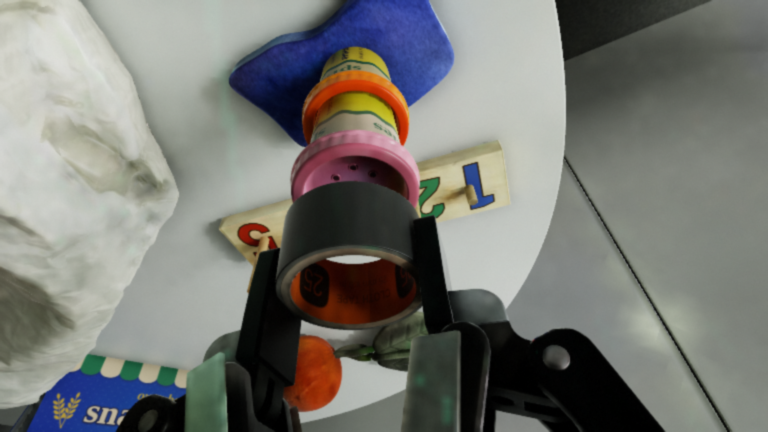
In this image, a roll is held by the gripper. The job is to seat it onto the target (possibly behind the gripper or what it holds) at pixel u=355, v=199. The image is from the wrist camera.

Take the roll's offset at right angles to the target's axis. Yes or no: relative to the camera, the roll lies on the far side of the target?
No
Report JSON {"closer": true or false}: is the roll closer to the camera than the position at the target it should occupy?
{"closer": true}
